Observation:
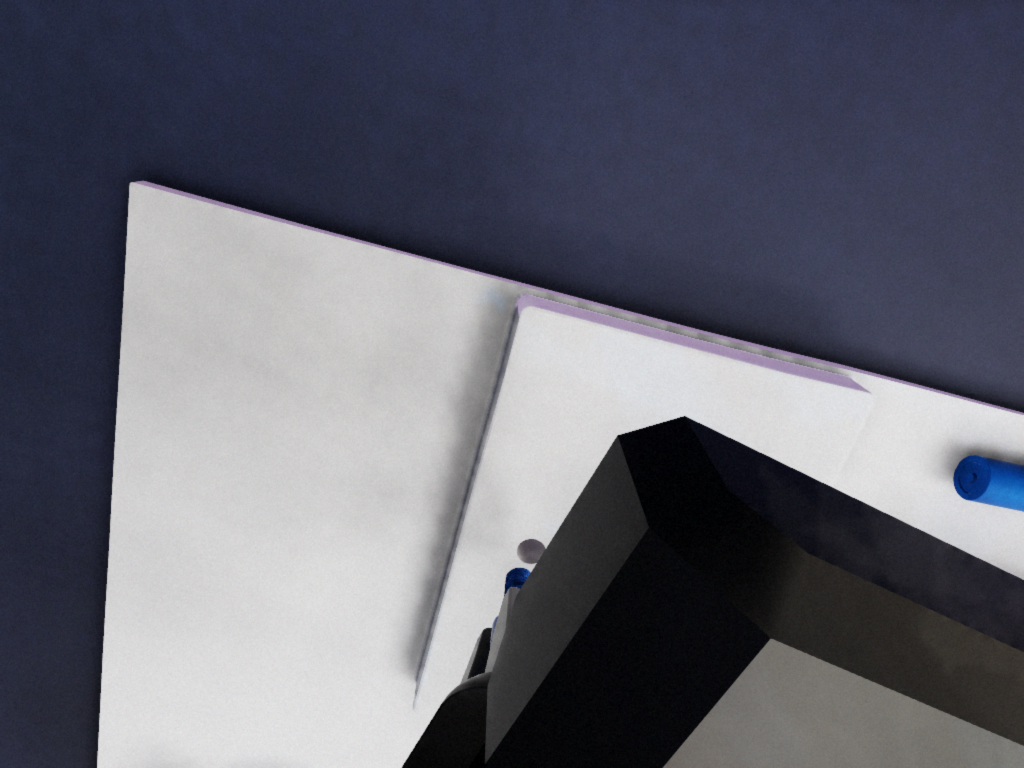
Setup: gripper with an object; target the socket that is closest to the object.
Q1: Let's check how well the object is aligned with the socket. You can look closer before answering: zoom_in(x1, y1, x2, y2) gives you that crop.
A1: zoom_in(460, 500, 560, 600)
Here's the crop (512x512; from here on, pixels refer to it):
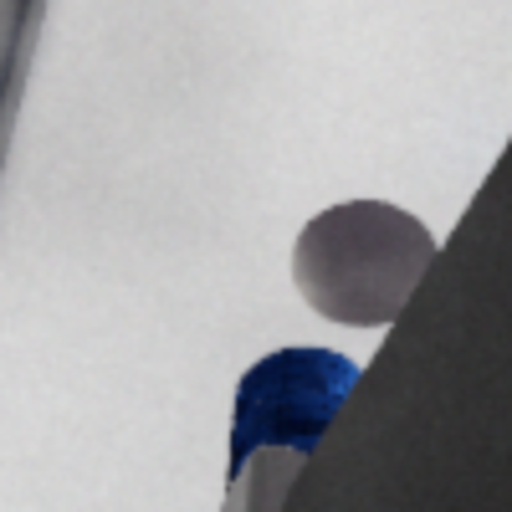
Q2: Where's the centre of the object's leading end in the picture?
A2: x=303, y=399
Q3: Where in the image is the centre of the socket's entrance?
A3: x=364, y=264
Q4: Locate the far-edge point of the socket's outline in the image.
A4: x=367, y=326
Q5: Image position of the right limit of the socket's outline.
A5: x=439, y=261
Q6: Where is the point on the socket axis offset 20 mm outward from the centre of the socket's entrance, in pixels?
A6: x=377, y=477
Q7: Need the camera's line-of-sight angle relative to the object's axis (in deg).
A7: 39°
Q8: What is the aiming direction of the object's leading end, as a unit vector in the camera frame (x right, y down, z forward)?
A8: [0.06, -0.37, 0.93]
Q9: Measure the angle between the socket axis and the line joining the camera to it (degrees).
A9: 35°
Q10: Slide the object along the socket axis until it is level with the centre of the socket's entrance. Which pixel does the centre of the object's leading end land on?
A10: x=299, y=256
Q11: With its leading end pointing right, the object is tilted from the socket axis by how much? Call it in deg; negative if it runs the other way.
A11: 4
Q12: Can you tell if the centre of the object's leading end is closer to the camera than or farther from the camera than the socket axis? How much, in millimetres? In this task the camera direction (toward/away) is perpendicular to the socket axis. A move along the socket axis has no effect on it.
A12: closer, 0.8 mm
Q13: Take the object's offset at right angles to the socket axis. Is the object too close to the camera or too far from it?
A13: Too close
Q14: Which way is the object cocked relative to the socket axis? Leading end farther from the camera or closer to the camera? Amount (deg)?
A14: closer, 1°
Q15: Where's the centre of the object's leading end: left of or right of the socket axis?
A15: left
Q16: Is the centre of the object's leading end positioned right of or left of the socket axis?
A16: left
